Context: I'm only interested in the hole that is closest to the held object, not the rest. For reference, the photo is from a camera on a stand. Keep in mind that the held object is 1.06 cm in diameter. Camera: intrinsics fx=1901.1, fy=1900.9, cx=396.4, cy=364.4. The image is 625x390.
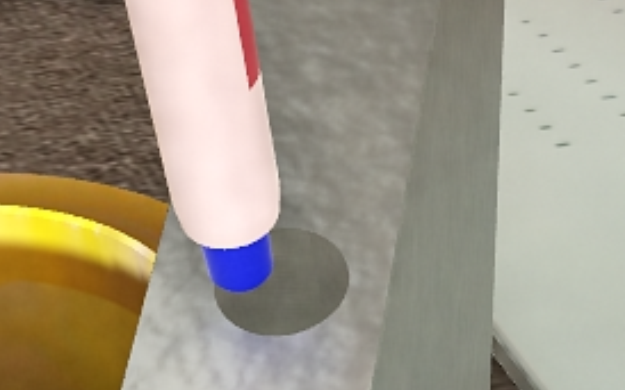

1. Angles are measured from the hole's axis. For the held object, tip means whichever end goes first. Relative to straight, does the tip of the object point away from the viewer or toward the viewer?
toward
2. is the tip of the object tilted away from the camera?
no
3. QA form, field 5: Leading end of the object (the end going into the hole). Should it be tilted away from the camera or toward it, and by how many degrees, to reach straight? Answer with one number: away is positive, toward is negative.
5°
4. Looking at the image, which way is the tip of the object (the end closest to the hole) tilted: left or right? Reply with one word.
left
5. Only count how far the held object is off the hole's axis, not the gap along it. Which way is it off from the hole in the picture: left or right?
Left
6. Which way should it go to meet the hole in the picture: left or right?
Right
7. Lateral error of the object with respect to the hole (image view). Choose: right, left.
Left
